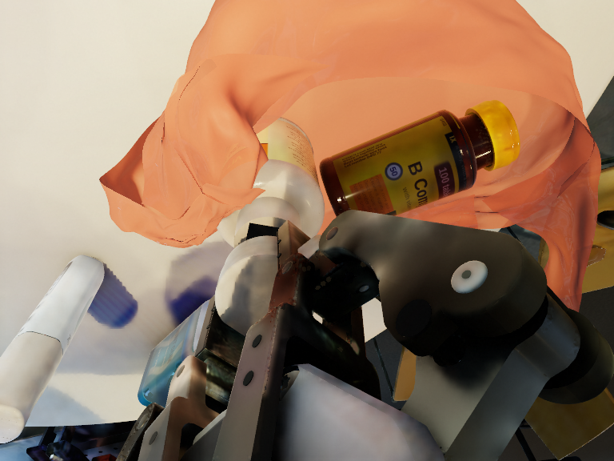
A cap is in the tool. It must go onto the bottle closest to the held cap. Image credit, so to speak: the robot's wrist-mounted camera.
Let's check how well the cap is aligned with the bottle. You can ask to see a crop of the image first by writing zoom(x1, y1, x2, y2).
zoom(140, 180, 330, 370)
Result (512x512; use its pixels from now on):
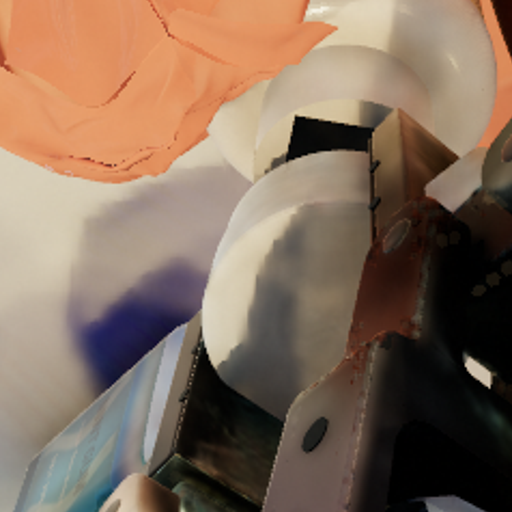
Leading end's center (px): (343,259)
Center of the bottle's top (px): (346,176)
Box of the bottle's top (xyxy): [252, 99, 440, 245]
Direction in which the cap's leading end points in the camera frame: [-0.09, -0.38, 0.92]
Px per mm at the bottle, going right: 6.0
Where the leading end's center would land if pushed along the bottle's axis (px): (344,209)

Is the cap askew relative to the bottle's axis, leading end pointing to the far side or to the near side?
Far side

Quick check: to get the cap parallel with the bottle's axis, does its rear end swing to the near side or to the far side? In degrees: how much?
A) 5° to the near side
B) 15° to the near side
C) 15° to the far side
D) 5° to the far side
C

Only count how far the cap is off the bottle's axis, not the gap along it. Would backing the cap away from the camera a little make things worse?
Yes

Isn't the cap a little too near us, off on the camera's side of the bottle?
No
